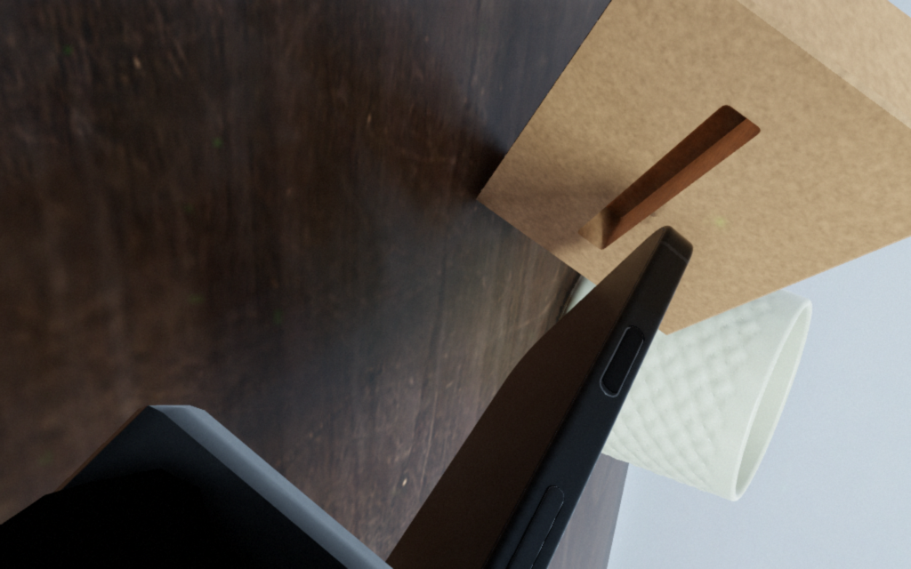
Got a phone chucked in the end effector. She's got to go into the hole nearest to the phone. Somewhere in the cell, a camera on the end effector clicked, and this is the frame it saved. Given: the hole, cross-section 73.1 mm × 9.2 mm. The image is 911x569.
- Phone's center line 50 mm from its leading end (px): [524, 430]
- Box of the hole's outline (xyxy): [576, 102, 763, 250]
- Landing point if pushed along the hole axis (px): [633, 244]

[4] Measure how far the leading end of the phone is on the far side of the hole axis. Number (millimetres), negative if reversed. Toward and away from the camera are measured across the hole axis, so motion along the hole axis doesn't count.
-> 25.0

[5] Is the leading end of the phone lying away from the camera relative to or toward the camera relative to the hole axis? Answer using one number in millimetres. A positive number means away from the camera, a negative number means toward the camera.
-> 25.0
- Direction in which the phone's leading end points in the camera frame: [0.47, -0.54, 0.70]
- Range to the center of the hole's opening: 18.0 cm
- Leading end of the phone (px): [600, 300]
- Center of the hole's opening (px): [651, 191]
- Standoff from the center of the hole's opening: 19.9 mm

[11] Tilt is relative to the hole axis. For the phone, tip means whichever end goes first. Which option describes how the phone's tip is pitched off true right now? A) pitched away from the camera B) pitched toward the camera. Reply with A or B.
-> A
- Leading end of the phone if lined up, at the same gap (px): [614, 253]
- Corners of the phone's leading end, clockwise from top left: [532, 344], [660, 224], [685, 245], [553, 361]
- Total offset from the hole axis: 25.2 mm
